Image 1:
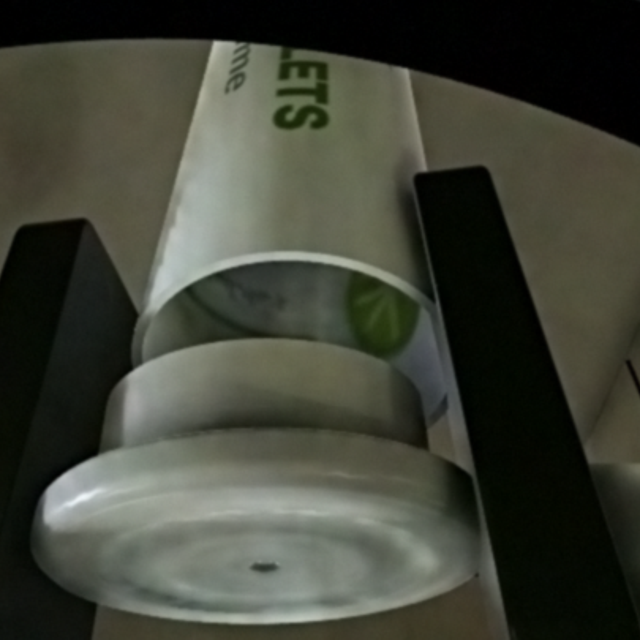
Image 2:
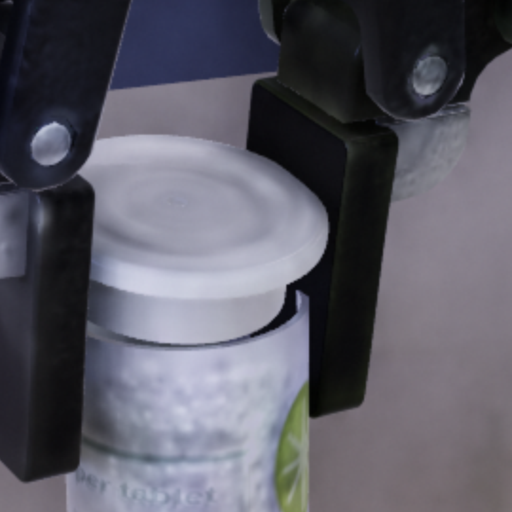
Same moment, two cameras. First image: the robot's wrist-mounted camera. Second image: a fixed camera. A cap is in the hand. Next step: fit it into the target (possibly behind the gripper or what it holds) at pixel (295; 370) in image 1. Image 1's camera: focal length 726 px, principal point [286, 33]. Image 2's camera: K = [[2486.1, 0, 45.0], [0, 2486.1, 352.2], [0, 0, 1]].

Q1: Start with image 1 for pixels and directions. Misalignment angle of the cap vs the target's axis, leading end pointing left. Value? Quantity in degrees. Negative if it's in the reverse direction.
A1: 4

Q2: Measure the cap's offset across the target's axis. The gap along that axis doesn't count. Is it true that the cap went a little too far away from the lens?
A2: Yes

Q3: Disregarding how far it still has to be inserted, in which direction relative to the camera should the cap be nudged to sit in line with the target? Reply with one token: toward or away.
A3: toward

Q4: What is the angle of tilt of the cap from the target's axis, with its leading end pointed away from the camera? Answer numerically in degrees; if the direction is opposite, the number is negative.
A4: -10

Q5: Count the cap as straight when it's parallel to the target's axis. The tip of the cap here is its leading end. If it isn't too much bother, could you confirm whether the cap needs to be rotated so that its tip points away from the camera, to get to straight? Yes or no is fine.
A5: Yes

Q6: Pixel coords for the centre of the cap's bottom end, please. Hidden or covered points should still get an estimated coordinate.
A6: [265, 417]

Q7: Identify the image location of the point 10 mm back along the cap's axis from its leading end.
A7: [264, 553]

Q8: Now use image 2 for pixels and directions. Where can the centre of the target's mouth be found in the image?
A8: [183, 301]

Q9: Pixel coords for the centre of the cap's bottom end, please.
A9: [168, 283]

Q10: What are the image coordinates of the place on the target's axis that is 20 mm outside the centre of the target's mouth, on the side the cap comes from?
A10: [180, 141]

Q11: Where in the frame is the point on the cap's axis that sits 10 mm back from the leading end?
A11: [176, 207]

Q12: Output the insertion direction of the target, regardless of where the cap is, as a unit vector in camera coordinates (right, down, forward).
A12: [0.04, 0.92, 0.39]

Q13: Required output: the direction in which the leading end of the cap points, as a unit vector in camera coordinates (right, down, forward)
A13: [-0.07, 0.85, 0.52]

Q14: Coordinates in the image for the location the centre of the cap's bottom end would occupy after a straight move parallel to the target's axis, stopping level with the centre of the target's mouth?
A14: [168, 310]

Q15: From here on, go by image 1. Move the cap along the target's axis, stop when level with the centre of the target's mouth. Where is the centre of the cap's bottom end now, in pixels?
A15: [268, 381]

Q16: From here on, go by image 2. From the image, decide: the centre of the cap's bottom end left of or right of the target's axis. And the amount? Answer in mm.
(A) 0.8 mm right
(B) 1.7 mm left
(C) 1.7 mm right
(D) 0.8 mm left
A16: B
